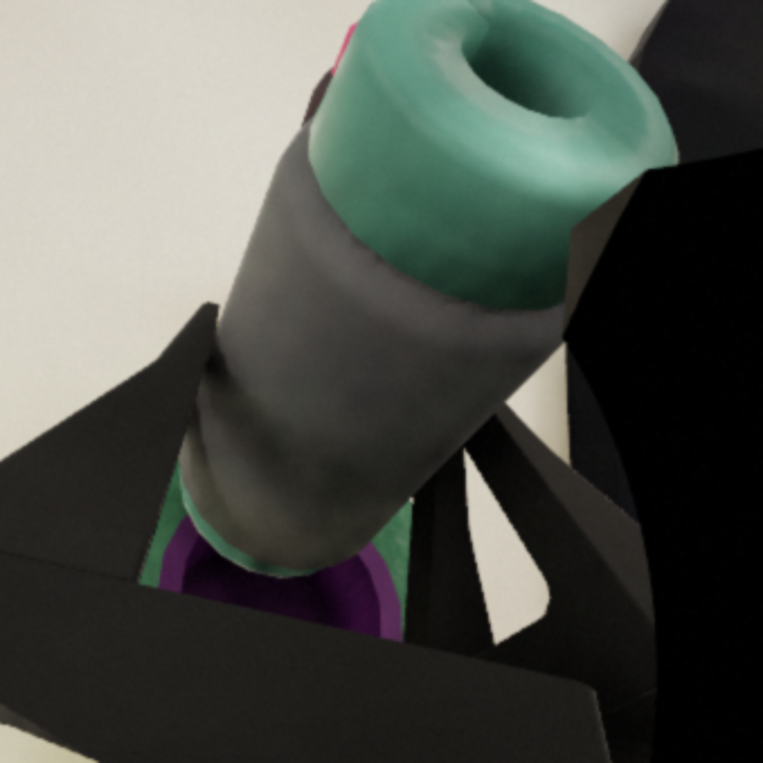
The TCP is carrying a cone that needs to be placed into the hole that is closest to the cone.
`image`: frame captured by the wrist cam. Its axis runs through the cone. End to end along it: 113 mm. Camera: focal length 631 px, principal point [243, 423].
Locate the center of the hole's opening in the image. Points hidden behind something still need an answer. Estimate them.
[283, 598]
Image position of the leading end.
[271, 484]
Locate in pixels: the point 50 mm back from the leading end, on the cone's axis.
[336, 377]
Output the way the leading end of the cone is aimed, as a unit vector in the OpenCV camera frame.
[-0.21, 0.49, 0.84]
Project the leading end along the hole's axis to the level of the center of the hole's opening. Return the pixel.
[259, 507]
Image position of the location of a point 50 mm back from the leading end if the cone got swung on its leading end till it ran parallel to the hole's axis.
[335, 373]
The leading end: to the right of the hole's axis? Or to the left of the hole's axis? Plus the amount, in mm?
Left, 6.2 mm
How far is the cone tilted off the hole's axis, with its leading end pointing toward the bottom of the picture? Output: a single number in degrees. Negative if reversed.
-1
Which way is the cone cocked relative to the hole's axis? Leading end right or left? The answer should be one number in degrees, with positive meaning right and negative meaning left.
0
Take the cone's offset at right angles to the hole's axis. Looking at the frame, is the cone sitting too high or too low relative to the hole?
Too high
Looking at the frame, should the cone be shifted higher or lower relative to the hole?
Lower
